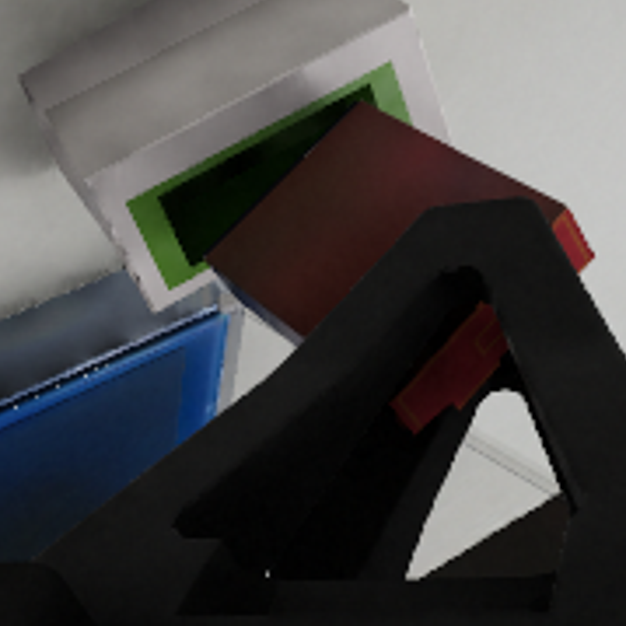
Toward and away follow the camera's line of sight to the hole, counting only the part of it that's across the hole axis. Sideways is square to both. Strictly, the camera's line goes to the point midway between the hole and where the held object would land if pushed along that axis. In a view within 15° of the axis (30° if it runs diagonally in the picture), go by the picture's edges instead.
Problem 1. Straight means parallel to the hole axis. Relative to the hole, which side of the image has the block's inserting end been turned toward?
Left
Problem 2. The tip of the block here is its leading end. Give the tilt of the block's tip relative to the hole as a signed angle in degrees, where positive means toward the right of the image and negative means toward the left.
-10°
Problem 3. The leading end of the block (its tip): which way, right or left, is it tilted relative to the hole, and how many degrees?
Left, 10°
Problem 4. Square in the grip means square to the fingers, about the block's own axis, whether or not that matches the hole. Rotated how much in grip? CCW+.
+11°
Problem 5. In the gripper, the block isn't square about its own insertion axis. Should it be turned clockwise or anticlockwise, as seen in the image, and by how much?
clockwise, 11°
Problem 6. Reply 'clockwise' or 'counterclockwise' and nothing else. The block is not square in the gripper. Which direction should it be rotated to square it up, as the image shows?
clockwise
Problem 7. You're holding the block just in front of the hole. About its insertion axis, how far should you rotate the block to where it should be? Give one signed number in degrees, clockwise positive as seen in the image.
+12°
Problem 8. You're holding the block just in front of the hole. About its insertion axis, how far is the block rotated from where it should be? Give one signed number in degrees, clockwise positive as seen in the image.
-12°
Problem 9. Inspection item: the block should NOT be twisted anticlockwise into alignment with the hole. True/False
True
